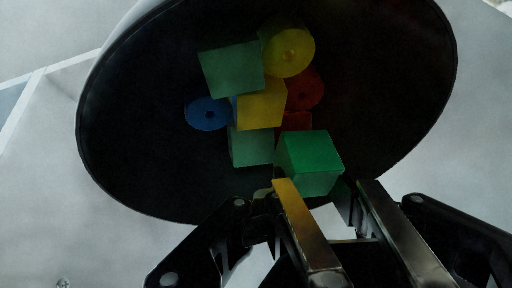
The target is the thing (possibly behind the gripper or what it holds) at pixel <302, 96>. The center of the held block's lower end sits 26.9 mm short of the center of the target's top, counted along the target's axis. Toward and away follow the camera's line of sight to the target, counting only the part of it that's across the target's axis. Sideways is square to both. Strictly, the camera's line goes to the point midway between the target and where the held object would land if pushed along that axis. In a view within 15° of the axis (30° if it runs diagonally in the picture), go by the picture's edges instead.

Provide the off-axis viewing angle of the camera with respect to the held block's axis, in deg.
55°
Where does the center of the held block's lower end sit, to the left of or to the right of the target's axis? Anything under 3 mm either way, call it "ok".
left
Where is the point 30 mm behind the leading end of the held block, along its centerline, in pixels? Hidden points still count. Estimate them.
(311, 183)
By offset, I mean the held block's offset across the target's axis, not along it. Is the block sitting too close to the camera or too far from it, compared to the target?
Too far
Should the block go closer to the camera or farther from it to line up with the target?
Closer
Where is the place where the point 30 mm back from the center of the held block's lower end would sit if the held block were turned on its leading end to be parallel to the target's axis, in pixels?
(312, 183)
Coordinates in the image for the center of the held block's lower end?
(298, 145)
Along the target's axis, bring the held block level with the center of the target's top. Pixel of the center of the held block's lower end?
(287, 117)
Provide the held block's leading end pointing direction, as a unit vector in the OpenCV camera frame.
[-0.18, -0.77, 0.61]
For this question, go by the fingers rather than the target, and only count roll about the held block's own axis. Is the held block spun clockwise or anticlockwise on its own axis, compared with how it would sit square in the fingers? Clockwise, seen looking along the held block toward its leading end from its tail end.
clockwise
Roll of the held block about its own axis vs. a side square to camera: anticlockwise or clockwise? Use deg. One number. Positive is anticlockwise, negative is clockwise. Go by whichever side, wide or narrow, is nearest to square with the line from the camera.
-27
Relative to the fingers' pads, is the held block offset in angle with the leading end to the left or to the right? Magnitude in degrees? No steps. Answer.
left, 9°
